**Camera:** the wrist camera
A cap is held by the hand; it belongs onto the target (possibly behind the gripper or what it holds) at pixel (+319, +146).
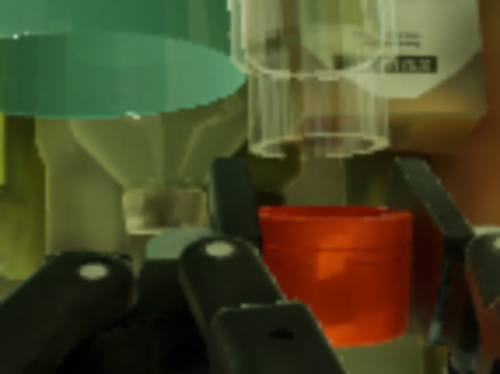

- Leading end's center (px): (327, 211)
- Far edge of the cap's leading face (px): (328, 205)
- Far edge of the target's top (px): (320, 158)
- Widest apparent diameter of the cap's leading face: 168 px
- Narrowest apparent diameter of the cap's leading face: 13 px
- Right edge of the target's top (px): (389, 143)
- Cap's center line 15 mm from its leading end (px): (326, 290)
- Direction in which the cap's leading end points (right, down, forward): [0.00, -1.00, -0.04]
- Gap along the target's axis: 12 mm
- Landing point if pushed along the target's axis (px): (324, 149)
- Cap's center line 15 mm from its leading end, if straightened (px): (330, 291)

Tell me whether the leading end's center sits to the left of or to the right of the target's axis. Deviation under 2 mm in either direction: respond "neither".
neither

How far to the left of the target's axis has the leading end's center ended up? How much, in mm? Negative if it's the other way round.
-1

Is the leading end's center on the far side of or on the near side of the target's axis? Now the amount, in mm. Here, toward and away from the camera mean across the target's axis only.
Hard to tell from this view: probably between 1 mm to the far side and 17 mm to the far side. A closer look or another angle would help.

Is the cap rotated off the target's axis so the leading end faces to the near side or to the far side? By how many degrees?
10° to the near side

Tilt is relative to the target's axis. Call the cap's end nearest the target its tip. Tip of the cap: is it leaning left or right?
Right.

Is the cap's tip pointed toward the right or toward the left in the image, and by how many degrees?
Toward the right, 3°
